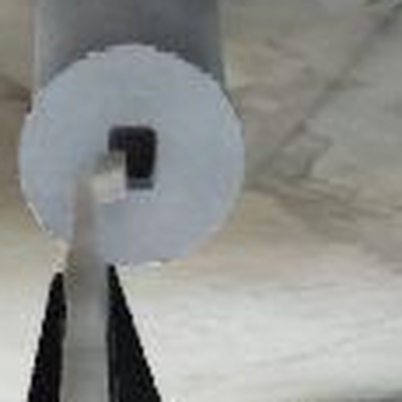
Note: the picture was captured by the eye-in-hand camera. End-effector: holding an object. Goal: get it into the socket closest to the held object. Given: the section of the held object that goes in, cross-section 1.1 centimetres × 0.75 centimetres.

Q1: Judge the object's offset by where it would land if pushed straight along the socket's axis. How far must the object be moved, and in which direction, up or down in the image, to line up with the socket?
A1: 2.5 mm up
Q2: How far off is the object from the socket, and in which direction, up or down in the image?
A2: 2.5 mm down
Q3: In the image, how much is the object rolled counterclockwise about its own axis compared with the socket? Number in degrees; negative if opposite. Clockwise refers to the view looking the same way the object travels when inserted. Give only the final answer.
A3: +4
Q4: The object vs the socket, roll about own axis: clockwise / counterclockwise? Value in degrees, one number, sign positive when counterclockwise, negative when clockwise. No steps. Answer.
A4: +4
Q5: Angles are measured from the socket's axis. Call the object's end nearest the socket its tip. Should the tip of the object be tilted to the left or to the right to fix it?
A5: The tip should be tilted to the right.
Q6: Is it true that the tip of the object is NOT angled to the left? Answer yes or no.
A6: no
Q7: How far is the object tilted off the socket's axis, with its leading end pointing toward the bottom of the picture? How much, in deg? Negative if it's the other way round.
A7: -3
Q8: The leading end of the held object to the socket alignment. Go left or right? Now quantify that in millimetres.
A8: 4.7 mm right
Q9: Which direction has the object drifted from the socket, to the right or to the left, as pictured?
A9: It has drifted to the left.
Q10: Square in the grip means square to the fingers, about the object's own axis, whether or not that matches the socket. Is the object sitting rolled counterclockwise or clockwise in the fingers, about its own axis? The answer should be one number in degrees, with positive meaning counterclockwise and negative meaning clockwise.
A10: -5
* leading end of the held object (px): (111, 170)
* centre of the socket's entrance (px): (132, 158)
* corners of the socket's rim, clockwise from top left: (107, 126), (157, 127), (156, 190), (106, 189)
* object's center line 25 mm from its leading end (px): (113, 195)
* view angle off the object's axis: 12°
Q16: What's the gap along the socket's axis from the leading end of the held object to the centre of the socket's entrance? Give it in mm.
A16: Hard to tell when looking along the axis: roughly 0 to 8 mm. A look from the side would settle it.
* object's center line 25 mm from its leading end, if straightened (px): (110, 189)
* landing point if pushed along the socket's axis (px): (111, 169)
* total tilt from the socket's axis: 3°
